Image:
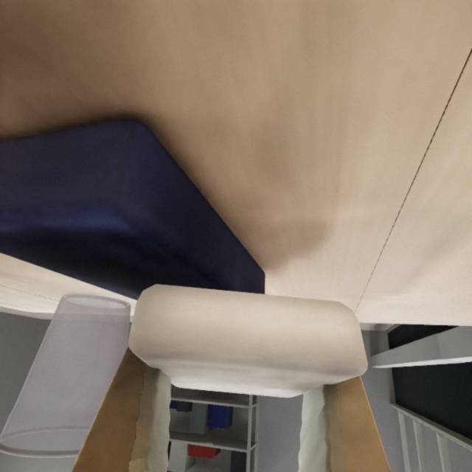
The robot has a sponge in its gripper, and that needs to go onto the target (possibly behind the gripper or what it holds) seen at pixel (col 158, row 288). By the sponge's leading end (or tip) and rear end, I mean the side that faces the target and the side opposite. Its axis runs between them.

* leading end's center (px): (239, 328)
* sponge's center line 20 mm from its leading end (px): (236, 382)
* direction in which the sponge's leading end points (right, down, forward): [0.08, -0.85, 0.52]
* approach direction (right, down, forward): [0.06, -0.92, 0.39]
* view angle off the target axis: 78°
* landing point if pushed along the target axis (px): (241, 296)

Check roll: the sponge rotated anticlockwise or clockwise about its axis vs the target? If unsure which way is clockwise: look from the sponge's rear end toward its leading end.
clockwise

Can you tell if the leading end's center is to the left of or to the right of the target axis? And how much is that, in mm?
right, 35.2 mm

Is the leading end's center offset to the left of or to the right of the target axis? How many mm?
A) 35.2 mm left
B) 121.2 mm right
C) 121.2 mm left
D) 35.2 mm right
D

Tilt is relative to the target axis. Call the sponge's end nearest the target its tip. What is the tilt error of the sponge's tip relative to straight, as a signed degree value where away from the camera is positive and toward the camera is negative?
+8°

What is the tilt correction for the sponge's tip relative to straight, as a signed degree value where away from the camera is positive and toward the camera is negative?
-8°

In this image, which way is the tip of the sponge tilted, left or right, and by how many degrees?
Right, 2 degrees

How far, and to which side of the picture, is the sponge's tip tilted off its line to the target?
2° to the right
